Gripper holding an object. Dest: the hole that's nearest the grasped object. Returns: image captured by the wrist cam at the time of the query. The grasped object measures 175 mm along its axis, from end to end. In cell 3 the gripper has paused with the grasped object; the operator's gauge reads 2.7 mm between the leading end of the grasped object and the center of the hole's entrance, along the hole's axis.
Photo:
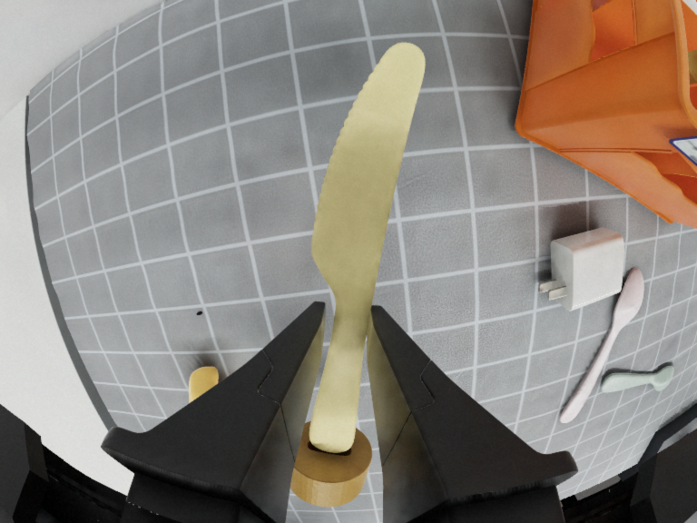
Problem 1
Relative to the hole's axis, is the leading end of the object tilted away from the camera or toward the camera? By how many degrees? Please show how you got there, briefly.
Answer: If it were straight, the object would be seen about 39° from end-on
It's seen about 31° from end-on
Its rear end leans 39 - 31 = 8° toward the camera, so its leading end points away from the camera
Answer: 8 degrees away

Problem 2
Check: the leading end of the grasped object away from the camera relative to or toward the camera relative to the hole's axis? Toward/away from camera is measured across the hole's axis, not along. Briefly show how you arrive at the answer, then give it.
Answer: Leading end at (329, 450), hole at (329, 447)
Gap along the axis ≈ 2.7 mm
Pushed straight in, it lands at (329, 453)
Its miss has a component of 5.5 px toward the camera
Scale that way ≈ 1.37 px/mm
Offset = 5.5 / 1.37 = 4.0 mm
Answer: toward

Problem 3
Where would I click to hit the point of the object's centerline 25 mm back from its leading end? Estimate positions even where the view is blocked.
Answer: (333, 424)

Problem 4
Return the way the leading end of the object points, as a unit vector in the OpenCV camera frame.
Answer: [-0.12, 0.91, 0.40]

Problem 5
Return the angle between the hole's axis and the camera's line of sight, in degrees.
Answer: 40

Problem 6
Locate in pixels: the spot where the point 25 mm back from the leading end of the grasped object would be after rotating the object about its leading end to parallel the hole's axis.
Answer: (333, 418)

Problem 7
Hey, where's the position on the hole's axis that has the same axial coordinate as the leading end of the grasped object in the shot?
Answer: (329, 444)
